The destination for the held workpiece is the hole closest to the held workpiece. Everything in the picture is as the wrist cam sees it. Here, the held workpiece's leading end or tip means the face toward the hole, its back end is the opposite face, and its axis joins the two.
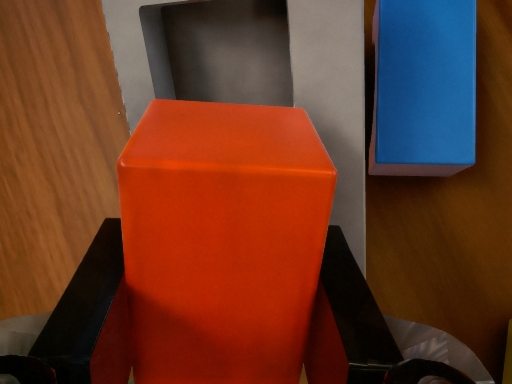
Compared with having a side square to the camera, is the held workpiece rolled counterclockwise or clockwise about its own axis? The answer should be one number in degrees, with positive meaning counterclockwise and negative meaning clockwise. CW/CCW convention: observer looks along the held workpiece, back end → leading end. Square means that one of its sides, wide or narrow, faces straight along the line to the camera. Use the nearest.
-1
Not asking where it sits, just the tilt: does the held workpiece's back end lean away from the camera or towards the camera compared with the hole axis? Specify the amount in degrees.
away, 3°
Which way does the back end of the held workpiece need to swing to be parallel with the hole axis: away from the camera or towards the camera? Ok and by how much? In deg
towards, 3°
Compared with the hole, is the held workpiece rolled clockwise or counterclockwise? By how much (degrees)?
clockwise, 10°
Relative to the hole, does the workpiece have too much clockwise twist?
Yes.
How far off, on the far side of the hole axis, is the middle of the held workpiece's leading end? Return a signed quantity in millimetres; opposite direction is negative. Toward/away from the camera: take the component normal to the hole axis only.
+17.4
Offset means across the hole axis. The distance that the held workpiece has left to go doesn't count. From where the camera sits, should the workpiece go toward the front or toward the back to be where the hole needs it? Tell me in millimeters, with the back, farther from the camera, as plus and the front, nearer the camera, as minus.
-17.4 mm
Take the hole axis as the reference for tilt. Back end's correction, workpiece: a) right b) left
b
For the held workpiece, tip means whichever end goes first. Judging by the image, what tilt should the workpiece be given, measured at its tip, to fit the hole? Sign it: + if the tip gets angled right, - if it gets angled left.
7°
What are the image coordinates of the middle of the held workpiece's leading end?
(223, 234)
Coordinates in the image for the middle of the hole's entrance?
(230, 144)
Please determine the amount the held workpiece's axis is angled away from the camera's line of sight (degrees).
33°
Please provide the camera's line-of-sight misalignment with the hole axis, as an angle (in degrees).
18°
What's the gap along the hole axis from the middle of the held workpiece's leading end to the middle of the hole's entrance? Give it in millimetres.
9.8 mm
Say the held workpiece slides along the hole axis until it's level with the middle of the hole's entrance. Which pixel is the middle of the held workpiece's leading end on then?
(227, 215)
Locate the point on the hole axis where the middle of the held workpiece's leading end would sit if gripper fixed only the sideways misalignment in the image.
(225, 158)
